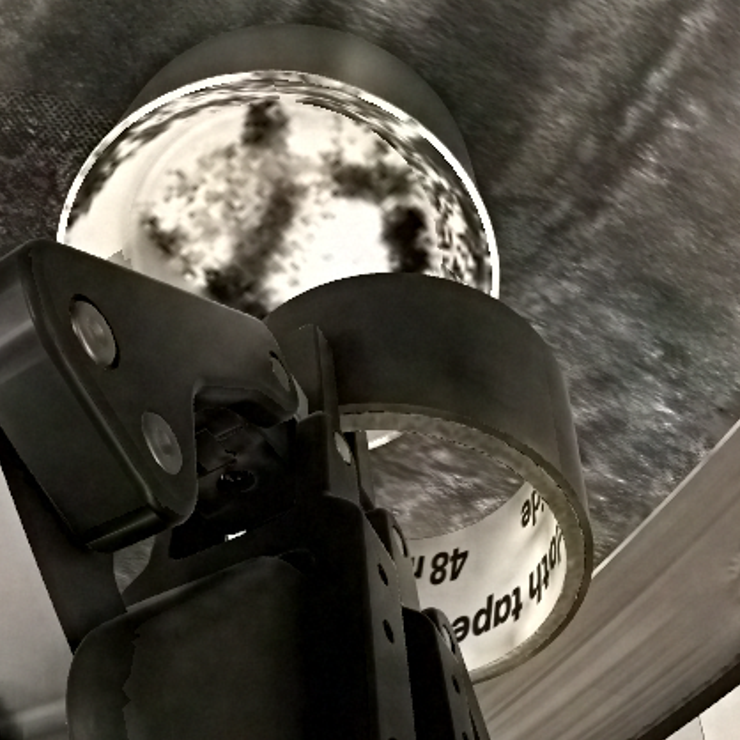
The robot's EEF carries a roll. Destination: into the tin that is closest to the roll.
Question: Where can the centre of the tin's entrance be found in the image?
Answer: [273, 292]
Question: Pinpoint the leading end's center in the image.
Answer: [395, 429]
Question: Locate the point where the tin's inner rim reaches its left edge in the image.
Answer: [64, 282]
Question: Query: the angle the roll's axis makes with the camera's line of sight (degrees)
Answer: 38 deg
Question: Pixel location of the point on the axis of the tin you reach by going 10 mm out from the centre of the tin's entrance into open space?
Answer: [269, 311]
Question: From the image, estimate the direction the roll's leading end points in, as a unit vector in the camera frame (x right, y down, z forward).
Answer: [0.19, -0.57, 0.80]
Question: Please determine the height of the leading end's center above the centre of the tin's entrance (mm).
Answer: 27.0 mm
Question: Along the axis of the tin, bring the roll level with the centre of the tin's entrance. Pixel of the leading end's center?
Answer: [393, 367]
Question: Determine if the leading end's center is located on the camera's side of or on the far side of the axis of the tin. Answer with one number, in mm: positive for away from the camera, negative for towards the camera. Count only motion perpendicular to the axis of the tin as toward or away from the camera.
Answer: 21.3
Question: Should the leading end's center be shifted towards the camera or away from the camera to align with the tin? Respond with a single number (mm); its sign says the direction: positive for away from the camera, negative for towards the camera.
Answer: -21.3
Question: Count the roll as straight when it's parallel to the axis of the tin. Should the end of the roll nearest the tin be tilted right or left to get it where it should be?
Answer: left
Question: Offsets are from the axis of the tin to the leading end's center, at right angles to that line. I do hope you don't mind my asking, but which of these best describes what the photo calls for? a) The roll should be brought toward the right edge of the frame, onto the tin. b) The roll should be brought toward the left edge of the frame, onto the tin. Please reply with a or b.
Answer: b
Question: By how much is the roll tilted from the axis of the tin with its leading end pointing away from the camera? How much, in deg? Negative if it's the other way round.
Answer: 0
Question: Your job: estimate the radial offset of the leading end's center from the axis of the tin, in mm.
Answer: 39.4 mm
